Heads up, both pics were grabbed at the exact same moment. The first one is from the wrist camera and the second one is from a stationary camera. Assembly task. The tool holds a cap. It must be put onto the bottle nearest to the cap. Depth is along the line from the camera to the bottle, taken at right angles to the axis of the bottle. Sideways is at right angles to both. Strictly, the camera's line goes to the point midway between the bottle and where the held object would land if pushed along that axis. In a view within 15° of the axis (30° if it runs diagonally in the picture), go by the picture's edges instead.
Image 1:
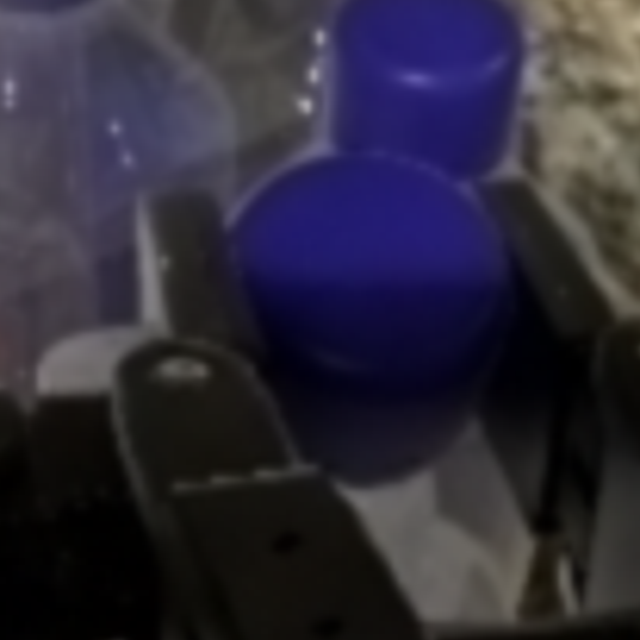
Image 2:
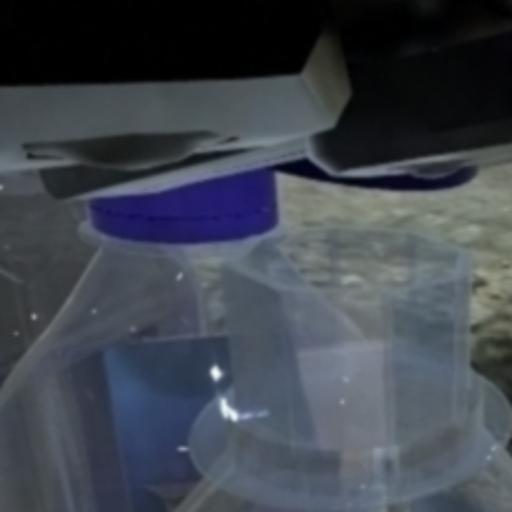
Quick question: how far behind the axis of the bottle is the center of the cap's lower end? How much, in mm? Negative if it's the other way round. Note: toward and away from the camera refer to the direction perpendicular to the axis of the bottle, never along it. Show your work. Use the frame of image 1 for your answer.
Image 1: bottom at (345, 368), bottle at (332, 470)
Image 2: bottom at (330, 137), bottle at (358, 255)
Let g be the gap along the axis, d the offset away from image 1's camera, and s the offset to the right in image 1
s ≈ 0.2 mm
In image 1 it looks 10.8 mm out along the axis: 0.62 g + 0.79 d = 10.8
In image 2 it looks 11.7 mm out along the axis: 0.96 g + 0.27 d + 0.13 s = 11.7
Solving: g = 10.7 mm, d = 5.3 mm
=> +5.3
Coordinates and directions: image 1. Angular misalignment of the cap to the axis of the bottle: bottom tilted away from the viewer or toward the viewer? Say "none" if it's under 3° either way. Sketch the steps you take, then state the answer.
If it were straight, the cap would be seen about 42° from end-on
It's seen about 33° from end-on
Its top leans 42 - 33 = 9° toward the viewer, so its bottom points away from the viewer
=> Away
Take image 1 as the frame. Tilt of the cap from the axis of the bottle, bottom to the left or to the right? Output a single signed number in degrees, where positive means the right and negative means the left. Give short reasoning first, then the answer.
Bottom at (345, 368)
20 mm back along its center line: (374, 256)
If it were straight, that would be at (359, 230)
The difference has a component of 17.5 px to the right
At about 10.28 px/mm, that's 17.5 / 10.28 = 1.7 mm
Its top leans asin(1.7 / 20) = 5° that way, so its bottom points to the left
=> -5
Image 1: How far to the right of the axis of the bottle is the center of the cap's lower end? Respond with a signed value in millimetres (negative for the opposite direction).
+0.2
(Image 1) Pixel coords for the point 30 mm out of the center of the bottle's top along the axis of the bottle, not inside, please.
(353, 274)
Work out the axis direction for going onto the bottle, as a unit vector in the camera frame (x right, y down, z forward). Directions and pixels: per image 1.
[0.05, 0.73, 0.68]
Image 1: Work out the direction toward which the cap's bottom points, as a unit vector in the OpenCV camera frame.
[0.00, 0.61, 0.80]
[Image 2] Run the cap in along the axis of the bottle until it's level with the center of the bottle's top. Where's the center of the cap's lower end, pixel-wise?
(335, 241)
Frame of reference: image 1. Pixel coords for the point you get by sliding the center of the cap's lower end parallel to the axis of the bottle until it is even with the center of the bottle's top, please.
(338, 432)
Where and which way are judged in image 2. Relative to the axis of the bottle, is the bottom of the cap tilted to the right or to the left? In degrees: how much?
8° left
